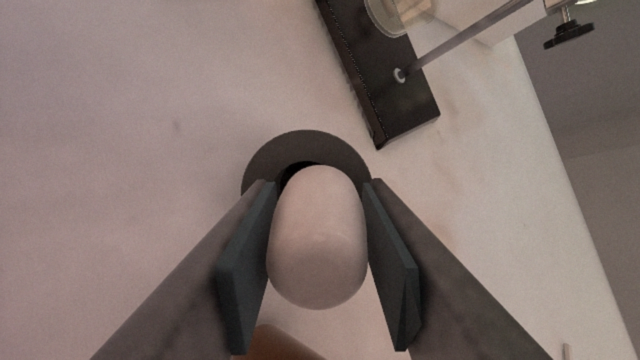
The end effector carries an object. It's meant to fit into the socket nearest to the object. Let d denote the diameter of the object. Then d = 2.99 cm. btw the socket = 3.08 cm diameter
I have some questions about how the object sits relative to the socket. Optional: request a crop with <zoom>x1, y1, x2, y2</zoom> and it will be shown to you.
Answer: <zoom>220, 90, 430, 300</zoom>
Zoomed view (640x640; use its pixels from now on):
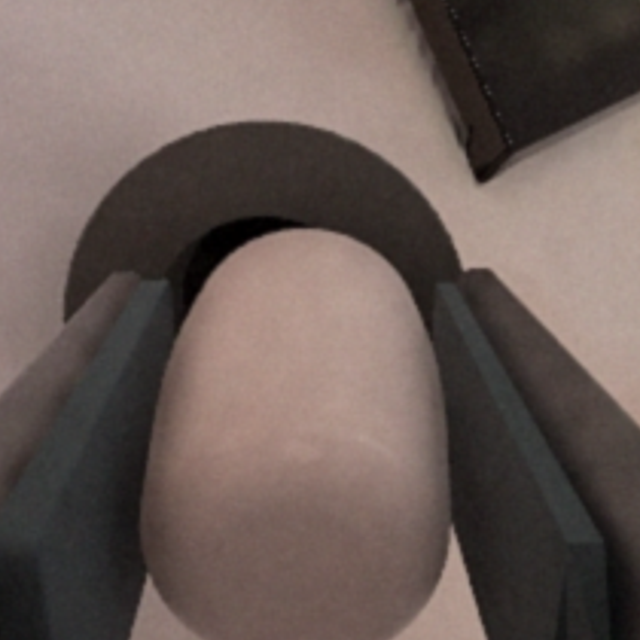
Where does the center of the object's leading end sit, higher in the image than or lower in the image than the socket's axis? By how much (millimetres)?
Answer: 0 mm
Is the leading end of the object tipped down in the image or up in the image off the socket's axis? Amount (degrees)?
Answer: up, 8 deg
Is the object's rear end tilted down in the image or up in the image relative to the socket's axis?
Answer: down
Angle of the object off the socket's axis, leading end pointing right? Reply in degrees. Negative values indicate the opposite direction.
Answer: 0
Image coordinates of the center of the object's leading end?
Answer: x=305, y=338
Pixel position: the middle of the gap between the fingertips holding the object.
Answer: x=302, y=363
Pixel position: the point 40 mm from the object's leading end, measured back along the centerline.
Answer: x=294, y=537
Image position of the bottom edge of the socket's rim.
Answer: x=265, y=437
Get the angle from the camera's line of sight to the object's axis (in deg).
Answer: 23 deg
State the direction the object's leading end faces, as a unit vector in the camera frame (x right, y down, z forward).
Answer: [0.02, -0.30, 0.95]
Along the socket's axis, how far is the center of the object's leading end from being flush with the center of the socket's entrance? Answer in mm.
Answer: Can't tell exactly from nearly end-on: probably 0 to 8 mm. A side view would settle it.
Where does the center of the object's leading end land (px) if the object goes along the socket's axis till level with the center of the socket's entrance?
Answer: x=306, y=330
